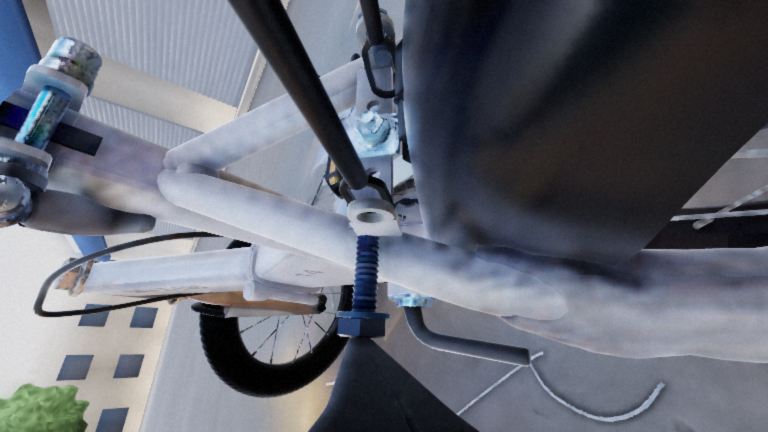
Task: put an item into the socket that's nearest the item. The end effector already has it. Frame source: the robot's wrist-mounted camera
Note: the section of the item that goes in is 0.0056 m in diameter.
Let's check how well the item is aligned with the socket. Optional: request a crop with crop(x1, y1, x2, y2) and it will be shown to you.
crop(260, 110, 490, 340)
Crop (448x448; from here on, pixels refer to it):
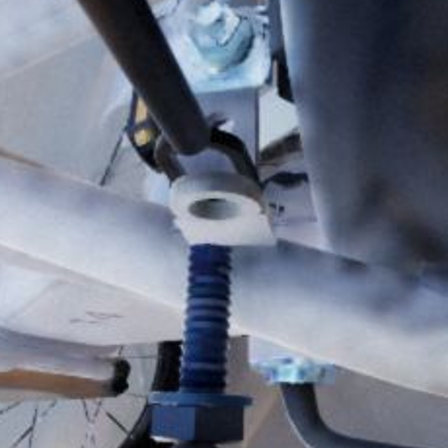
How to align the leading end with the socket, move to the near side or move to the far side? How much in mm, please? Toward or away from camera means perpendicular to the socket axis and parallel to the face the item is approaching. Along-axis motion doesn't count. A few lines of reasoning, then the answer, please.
Leading end at (211, 249), socket at (215, 209)
Gap along the axis ≈ 6.3 mm
Pushed straight in, it lands at (213, 202)
Its miss has a component of 7.0 px to the near side
Scale that way ≈ 3.07 px/mm
Offset = 7.0 / 3.07 = 2.3 mm
Answer: far side, 2.3 mm
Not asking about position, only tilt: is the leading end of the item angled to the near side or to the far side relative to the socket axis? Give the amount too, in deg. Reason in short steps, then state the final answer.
If it were straight, the item would be seen about 71° from end-on
It's seen about 75° from end-on
Its tail end leans 75 - 71 = 4° to the far side, so its leading end points to the near side
Answer: near side, 4°
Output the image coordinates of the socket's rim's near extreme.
(216, 198)
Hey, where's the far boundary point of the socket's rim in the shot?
(214, 220)
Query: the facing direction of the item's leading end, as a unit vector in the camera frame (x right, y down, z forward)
[0.04, -0.95, 0.32]
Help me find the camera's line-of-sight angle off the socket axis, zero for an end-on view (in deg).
67°
